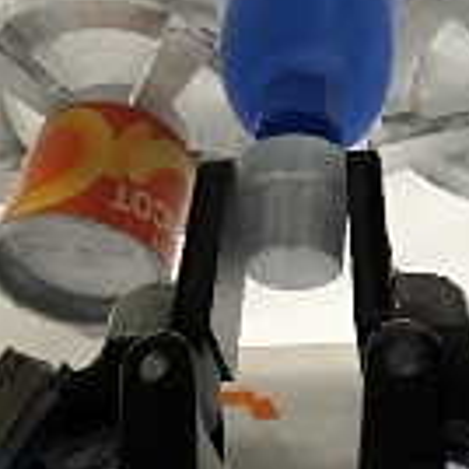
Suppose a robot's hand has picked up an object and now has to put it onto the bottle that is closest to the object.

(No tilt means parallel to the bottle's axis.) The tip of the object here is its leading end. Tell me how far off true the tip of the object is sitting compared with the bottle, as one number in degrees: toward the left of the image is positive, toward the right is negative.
3°

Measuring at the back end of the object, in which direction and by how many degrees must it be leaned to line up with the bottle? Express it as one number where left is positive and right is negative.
+3°

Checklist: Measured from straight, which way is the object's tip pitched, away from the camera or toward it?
The tip is pitched 10° toward the camera.
